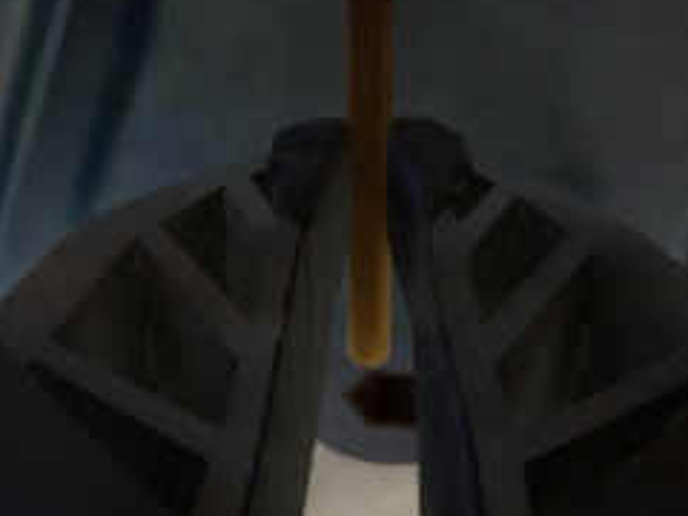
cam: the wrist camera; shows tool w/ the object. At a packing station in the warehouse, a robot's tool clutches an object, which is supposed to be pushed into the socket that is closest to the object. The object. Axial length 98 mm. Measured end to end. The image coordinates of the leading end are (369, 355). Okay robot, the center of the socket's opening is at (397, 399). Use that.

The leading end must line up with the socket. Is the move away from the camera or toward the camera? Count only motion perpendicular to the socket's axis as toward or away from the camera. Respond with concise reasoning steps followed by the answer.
Leading end at (369, 355), socket at (397, 399)
Gap along the axis ≈ 8.1 mm
Pushed straight in, it lands at (368, 407)
Its miss has a component of 8.6 px toward the camera
Scale that way ≈ 5.04 px/mm
Offset = 8.6 / 5.04 = 1.7 mm
Final answer: Away
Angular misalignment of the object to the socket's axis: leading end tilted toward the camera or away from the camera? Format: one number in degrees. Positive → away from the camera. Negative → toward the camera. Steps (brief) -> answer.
If it were straight, the object would be seen about 53° from end-on
It's seen about 54° from end-on
Its tail end leans 54 - 53 = 1° away from the camera, so its leading end points toward the camera
Final answer: -1
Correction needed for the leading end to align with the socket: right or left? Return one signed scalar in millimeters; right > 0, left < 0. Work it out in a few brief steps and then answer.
Leading end at (369, 355), socket at (397, 399)
Gap along the axis ≈ 8.1 mm
Pushed straight in, it lands at (368, 407)
Its miss has a component of 28.5 px left
Scale that way ≈ 8.33 px/mm
Offset = 28.5 / 8.33 = 3.4 mm
Final answer: +3.4
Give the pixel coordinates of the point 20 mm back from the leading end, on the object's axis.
(369, 209)
